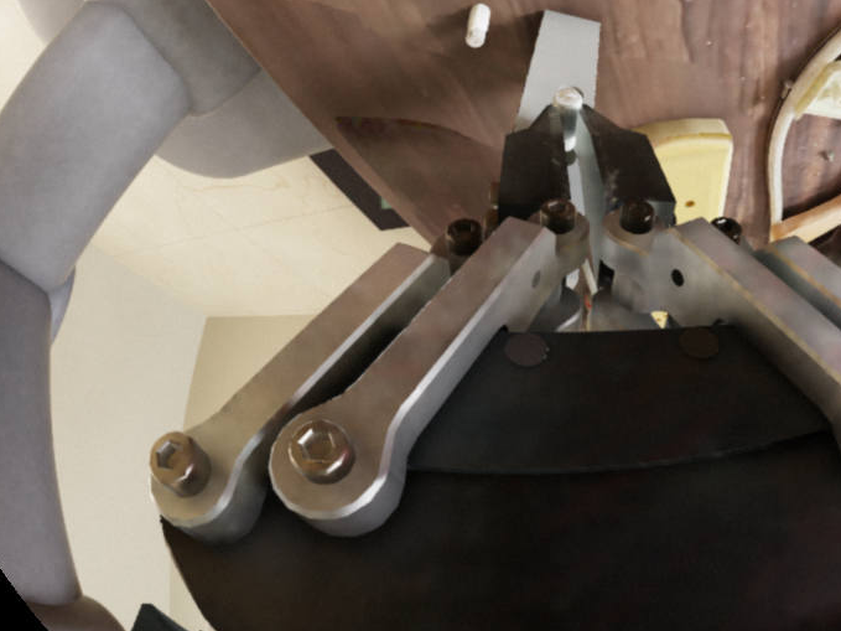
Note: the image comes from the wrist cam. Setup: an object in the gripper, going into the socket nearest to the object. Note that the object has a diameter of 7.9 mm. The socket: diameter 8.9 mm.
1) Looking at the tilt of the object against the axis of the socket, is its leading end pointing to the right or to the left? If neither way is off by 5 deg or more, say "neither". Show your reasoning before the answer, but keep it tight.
Leading end at (563, 144)
10 mm back along its center line: (565, 120)
If it were straight, that would be at (571, 121)
The difference has a component of 5.4 px to the left
At about 3.5 px/mm, that's 5.4 / 3.5 = 1.5 mm
Its tail end leans asin(1.5 / 10) = 9° that way, so its leading end points to the right
Answer: right

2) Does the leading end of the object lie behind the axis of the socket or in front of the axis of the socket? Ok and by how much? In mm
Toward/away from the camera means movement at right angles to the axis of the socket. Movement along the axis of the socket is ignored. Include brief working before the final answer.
Leading end at (563, 144), socket at (562, 154)
Gap along the axis ≈ 0.5 mm
Pushed straight in, it lands at (563, 145)
Its miss has a component of 8.9 px away from the viewer
Scale that way ≈ 2.42 px/mm
Offset = 8.9 / 2.42 = 3.7 mm
Answer: behind, 3.7 mm
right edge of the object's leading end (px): (574, 146)
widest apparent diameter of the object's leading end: 22 px
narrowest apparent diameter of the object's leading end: 16 px
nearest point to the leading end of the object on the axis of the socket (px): (562, 153)
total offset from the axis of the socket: 3.7 mm
